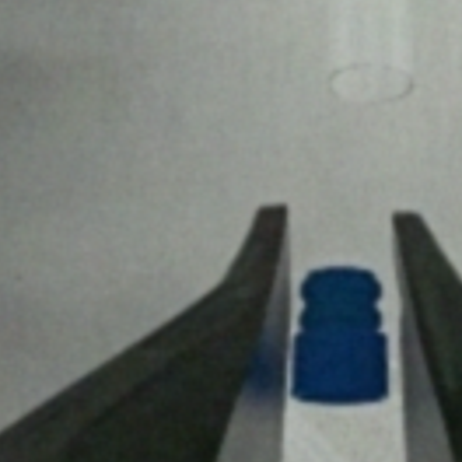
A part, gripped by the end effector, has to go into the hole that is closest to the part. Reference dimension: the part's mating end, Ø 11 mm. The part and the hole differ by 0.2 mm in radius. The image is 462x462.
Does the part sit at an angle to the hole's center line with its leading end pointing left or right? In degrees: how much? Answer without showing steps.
0 deg
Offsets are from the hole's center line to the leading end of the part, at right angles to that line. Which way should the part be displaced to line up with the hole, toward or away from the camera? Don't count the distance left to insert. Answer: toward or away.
toward
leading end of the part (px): (340, 275)
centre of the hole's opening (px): (370, 85)
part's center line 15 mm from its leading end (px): (339, 385)
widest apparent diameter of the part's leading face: 82 px
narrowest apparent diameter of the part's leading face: 21 px
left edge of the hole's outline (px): (329, 85)
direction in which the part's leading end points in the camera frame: [0.03, -0.86, 0.51]
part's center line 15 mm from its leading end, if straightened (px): (338, 384)
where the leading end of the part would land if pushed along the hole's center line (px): (343, 98)
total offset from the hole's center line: 6 mm
